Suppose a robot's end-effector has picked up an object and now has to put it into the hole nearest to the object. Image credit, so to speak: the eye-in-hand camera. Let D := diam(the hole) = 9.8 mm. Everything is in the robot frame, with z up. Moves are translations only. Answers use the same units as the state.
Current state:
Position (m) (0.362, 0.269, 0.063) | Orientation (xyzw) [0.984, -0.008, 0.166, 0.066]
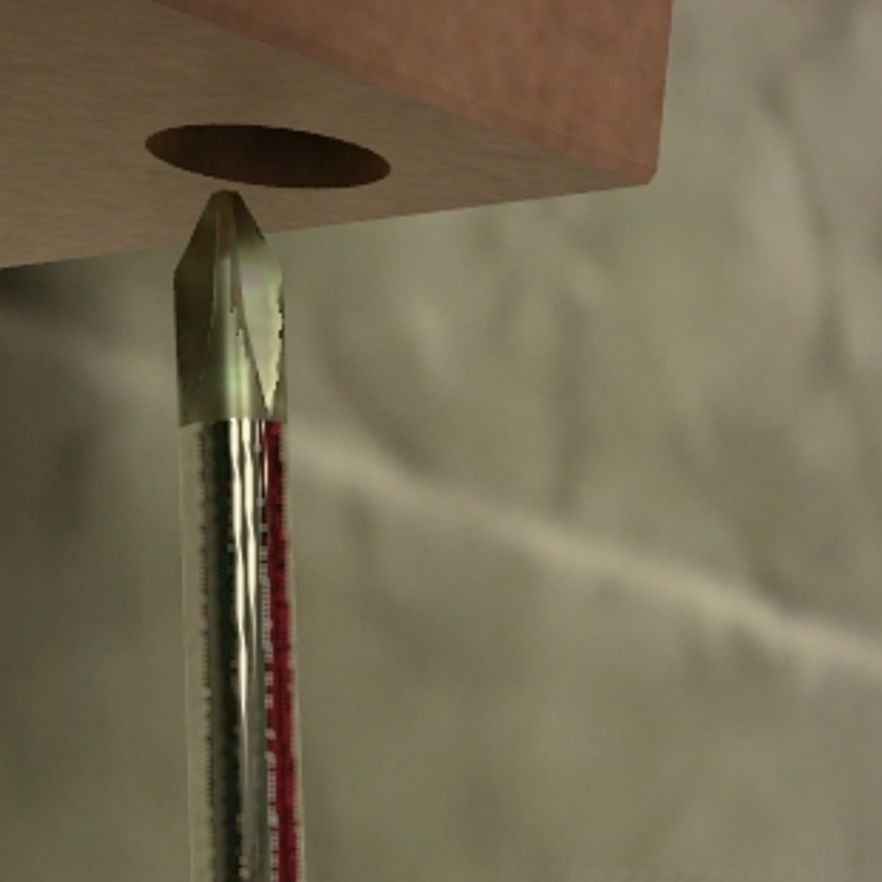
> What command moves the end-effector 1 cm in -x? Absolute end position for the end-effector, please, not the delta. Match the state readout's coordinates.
(0.352, 0.269, 0.063)
